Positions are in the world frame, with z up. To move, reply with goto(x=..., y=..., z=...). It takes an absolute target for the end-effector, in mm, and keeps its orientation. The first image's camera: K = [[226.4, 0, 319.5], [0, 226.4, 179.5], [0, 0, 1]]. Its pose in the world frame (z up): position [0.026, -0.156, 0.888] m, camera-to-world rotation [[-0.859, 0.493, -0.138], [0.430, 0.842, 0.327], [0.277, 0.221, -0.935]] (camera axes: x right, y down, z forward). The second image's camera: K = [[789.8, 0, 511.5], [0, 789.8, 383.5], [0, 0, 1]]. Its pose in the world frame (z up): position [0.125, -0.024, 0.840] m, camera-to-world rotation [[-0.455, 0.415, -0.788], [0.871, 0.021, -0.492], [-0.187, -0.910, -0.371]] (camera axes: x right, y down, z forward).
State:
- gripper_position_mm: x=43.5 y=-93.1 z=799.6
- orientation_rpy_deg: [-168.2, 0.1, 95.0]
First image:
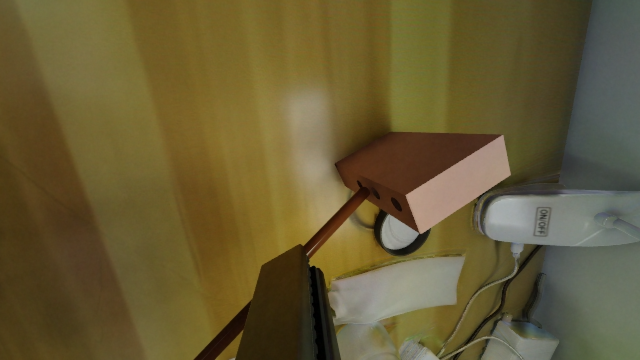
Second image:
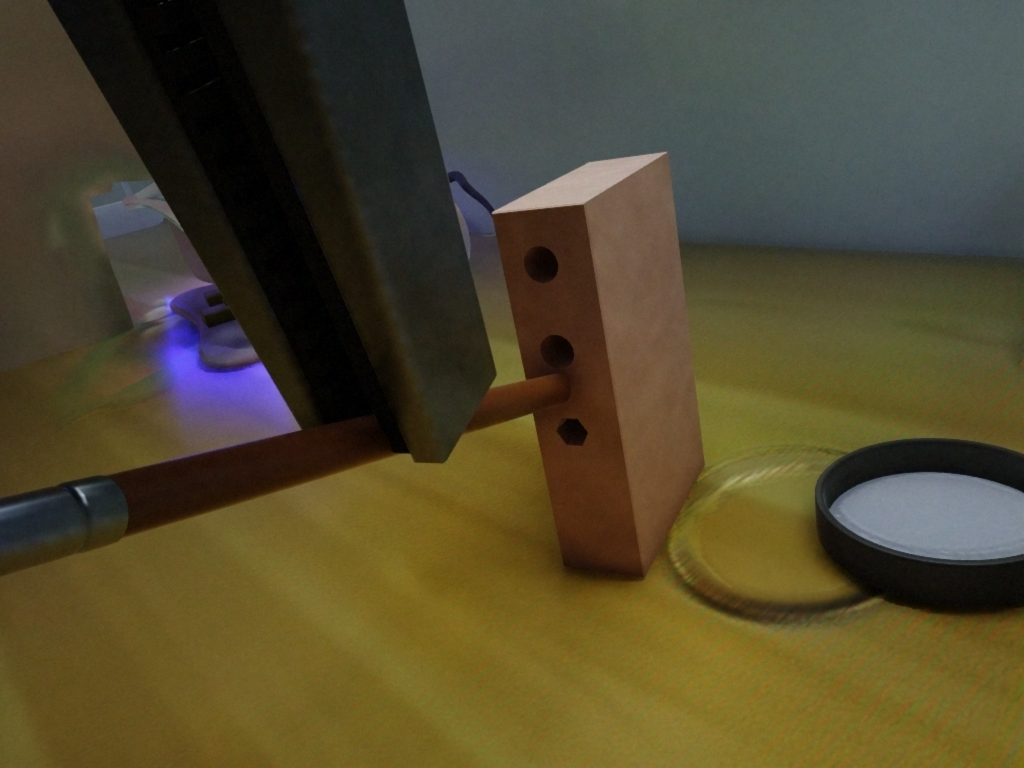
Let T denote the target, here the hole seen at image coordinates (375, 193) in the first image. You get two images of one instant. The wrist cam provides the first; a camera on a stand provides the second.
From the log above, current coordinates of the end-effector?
x=43.5 y=-93.1 z=799.6
